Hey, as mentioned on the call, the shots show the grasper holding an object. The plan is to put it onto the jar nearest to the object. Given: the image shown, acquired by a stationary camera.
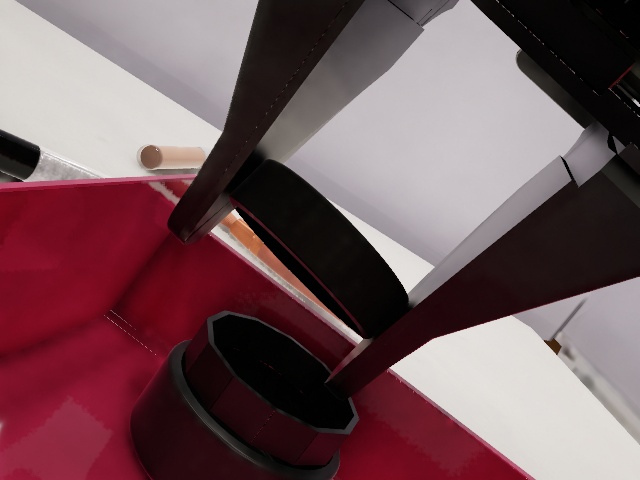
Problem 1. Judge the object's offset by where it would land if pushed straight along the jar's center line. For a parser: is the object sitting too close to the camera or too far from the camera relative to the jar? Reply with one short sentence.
It is too far from the camera.

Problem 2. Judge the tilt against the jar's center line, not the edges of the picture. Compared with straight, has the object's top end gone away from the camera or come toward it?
Away

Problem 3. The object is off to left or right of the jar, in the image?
Left

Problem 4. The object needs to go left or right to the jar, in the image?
Right

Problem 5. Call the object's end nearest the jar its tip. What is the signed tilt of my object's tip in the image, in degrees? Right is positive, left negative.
-9°
